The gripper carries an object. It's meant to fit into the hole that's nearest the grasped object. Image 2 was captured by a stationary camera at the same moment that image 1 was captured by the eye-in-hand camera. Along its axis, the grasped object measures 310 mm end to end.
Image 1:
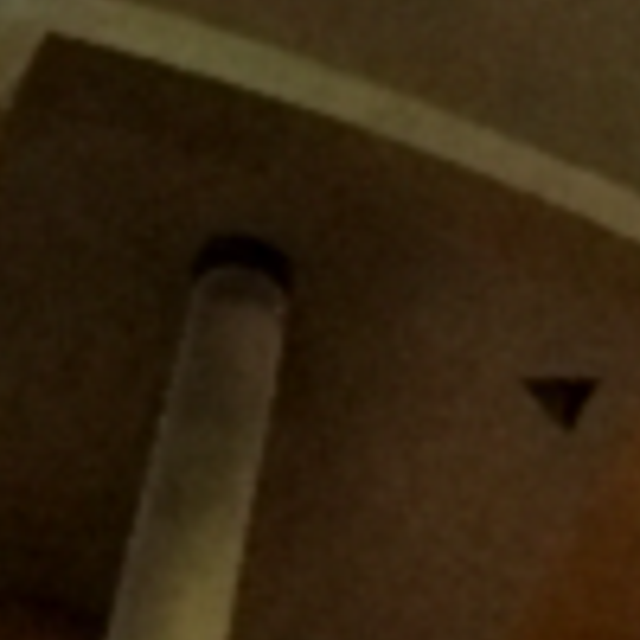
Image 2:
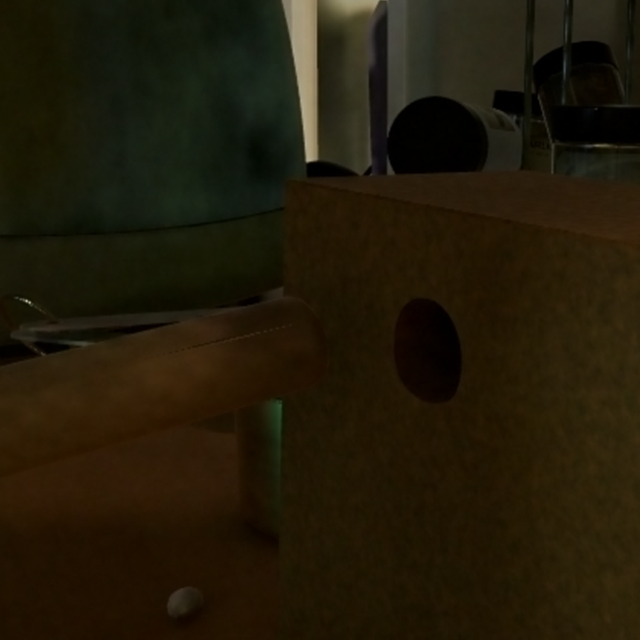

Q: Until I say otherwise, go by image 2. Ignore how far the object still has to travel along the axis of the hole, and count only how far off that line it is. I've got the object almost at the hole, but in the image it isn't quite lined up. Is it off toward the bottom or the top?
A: top
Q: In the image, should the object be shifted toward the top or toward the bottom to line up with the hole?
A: Toward the bottom
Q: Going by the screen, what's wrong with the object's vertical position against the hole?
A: It's high
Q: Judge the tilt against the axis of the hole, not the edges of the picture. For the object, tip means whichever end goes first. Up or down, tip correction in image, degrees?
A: Down 7.4°
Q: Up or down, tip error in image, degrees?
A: Up 7.4°
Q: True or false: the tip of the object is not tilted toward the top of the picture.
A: False
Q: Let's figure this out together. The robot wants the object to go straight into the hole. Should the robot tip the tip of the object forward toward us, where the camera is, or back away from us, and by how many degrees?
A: Back away from us, 2.0 degrees.
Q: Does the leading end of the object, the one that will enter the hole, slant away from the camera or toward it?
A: toward
